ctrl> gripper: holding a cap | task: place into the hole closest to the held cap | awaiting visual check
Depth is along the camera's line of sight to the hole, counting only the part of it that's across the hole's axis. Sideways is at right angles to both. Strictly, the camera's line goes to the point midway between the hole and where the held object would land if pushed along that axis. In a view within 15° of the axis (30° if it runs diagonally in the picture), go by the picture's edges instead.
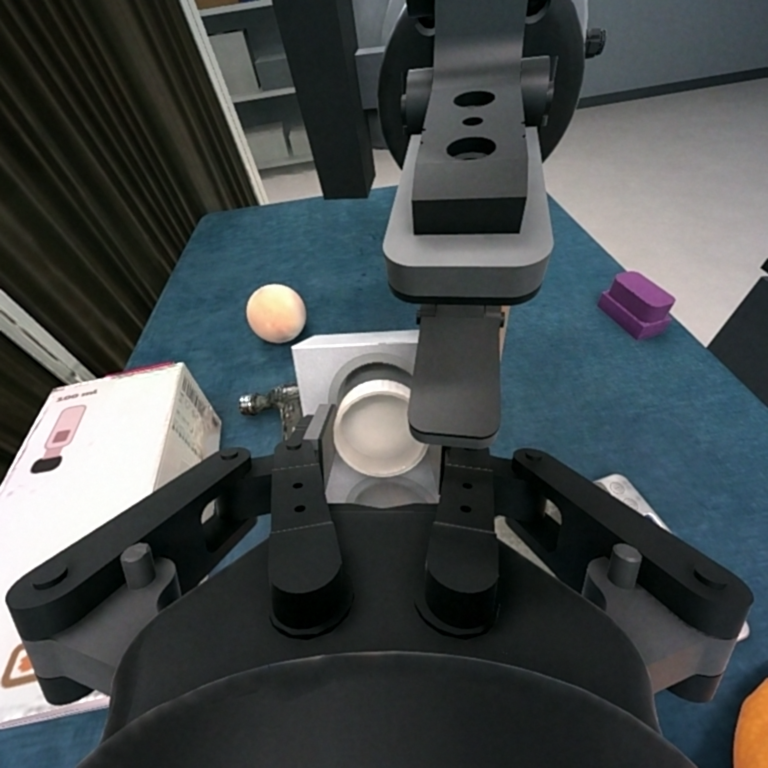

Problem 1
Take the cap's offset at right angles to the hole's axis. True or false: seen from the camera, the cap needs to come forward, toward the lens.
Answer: True

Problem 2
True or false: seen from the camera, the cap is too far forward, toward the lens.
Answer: False

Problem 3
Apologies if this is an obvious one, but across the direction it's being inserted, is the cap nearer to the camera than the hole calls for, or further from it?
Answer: further

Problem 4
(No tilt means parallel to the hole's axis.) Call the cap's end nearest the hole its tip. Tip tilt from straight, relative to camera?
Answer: 6.0° away from the camera.

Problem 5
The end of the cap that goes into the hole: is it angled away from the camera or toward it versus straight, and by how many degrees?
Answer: Away from the camera, 6.0°

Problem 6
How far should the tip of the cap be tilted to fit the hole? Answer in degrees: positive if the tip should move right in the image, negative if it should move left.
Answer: +10.6°

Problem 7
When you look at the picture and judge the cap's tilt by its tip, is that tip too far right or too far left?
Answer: The tip is too far left.

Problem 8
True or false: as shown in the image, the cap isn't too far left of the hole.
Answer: True
